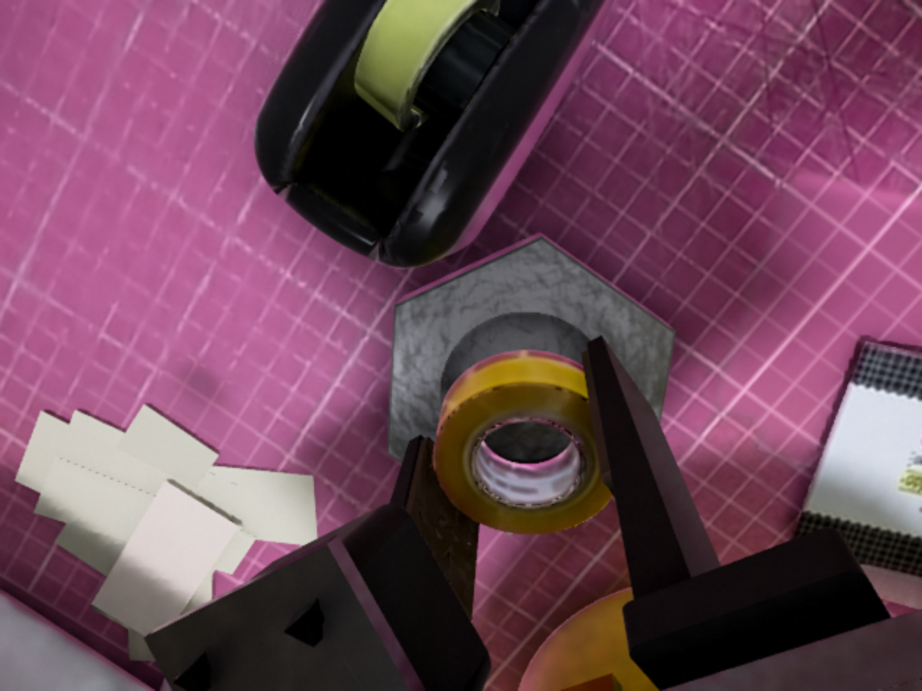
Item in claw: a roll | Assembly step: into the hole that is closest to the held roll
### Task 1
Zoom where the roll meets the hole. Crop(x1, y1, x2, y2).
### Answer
crop(360, 190, 680, 510)
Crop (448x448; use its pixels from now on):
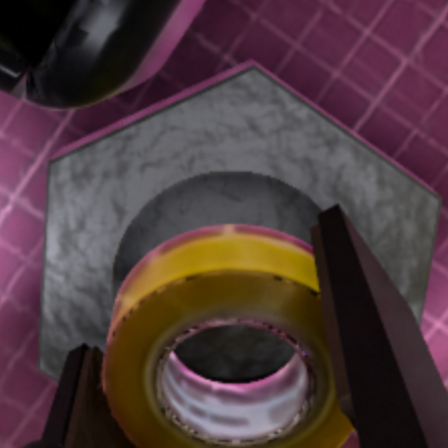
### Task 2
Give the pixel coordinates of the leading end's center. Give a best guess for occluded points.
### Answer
(233,330)
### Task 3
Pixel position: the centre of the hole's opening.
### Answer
(230,288)
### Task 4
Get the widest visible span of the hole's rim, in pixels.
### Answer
241 px
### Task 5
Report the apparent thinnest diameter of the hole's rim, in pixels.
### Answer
226 px
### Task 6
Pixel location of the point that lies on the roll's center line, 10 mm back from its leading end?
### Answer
(234,364)
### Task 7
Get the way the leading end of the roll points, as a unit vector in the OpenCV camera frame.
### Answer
[0.09, -0.47, 0.88]
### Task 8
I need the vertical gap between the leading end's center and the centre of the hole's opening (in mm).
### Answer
14 mm
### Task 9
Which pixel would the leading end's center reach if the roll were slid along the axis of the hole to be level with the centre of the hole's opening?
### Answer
(232,305)
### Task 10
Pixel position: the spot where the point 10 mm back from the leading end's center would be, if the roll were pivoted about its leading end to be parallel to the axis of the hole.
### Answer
(234,351)
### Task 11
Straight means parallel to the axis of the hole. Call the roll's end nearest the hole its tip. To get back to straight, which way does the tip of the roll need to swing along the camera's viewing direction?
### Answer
Away from the camera
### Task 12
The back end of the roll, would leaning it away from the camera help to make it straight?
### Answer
No
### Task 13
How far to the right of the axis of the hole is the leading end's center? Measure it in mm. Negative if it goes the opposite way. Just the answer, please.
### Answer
0
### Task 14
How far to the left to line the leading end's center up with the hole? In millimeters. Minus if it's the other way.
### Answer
0
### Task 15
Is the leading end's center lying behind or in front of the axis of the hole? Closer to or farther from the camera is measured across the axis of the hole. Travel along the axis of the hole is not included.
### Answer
Behind
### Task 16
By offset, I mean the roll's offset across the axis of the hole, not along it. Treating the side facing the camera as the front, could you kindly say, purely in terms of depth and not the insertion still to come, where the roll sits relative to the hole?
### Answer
Behind it
